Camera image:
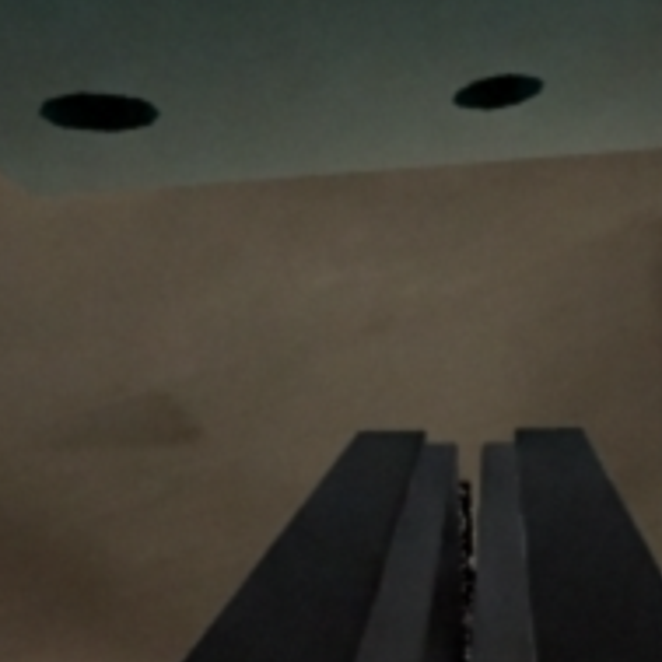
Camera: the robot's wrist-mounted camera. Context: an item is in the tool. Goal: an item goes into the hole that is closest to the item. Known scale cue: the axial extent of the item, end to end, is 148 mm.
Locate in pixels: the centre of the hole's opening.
(497, 93)
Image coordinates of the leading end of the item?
(465, 480)
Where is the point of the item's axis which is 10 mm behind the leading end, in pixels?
(469, 570)
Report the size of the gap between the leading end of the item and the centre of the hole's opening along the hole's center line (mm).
30.3
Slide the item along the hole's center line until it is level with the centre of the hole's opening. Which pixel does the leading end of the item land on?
(406, 107)
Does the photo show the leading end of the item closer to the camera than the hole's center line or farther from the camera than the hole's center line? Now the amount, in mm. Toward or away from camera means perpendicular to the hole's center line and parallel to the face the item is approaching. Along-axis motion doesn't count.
0.3 mm closer
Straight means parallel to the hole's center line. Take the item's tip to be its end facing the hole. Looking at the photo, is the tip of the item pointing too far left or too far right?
It's pointing too far right.
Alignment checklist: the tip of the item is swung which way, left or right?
right
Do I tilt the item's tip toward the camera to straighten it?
No.
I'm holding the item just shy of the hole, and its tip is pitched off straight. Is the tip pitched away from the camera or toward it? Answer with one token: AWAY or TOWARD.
TOWARD
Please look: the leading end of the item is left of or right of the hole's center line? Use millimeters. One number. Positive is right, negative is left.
-7.3
